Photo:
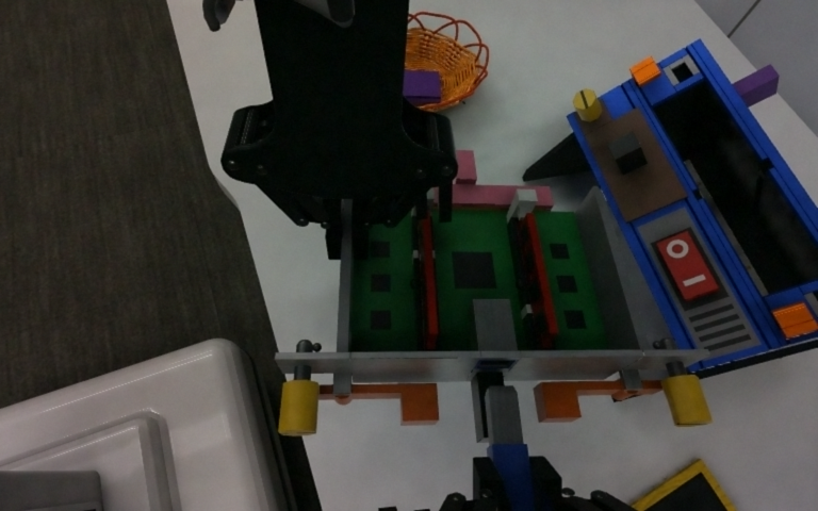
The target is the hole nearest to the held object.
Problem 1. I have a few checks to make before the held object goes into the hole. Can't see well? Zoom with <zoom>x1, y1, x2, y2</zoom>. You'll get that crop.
<zoom>410, 320, 580, 490</zoom>
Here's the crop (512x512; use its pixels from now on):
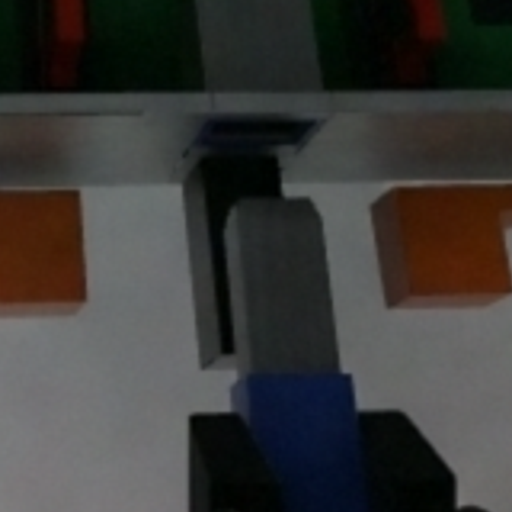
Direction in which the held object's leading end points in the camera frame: [-0.02, -0.88, 0.48]
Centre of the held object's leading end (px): (270, 203)

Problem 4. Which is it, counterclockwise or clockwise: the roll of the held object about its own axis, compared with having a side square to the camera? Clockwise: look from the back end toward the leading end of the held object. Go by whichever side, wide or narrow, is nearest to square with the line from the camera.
Clockwise
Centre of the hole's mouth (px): (257, 133)
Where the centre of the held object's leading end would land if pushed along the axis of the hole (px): (261, 136)
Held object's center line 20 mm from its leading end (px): (286, 354)
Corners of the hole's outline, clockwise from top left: (220, 122), (312, 122), (293, 143), (205, 143)
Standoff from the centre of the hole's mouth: 9.4 mm

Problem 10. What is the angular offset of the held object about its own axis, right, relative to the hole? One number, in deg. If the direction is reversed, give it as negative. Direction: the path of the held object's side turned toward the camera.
-2

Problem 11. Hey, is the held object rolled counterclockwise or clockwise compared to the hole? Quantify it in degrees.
2° counterclockwise
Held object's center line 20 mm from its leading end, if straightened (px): (288, 354)
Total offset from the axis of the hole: 2.0 mm
